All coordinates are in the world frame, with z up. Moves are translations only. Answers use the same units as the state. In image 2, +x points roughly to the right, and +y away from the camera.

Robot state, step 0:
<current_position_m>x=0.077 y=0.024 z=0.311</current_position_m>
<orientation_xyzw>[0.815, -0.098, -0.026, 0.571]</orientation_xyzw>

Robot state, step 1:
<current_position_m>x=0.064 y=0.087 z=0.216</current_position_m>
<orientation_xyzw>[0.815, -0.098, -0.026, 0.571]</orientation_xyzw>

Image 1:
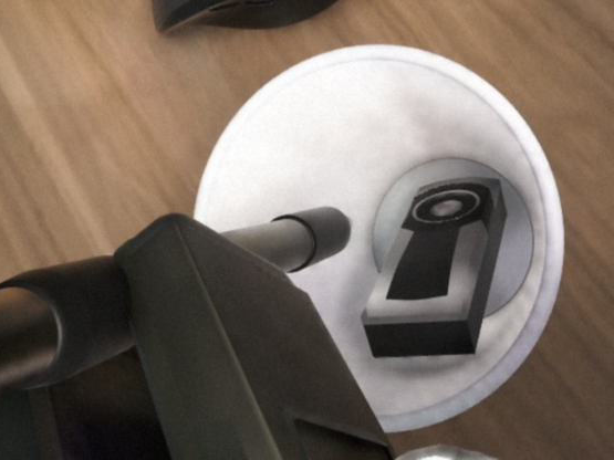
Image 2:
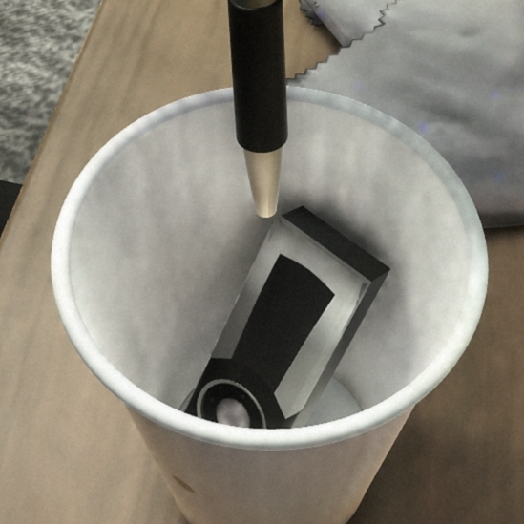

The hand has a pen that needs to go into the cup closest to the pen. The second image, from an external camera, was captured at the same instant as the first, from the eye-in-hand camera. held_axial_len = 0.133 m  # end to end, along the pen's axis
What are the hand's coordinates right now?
x=0.064 y=0.087 z=0.216
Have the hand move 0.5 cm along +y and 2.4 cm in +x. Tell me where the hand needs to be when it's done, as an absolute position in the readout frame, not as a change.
x=0.088 y=0.092 z=0.216
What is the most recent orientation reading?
[0.815, -0.098, -0.026, 0.571]
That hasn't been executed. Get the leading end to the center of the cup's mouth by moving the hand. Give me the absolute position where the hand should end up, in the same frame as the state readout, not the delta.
x=0.065 y=0.088 z=0.204
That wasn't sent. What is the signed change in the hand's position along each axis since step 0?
x=-0.013 y=0.063 z=-0.095
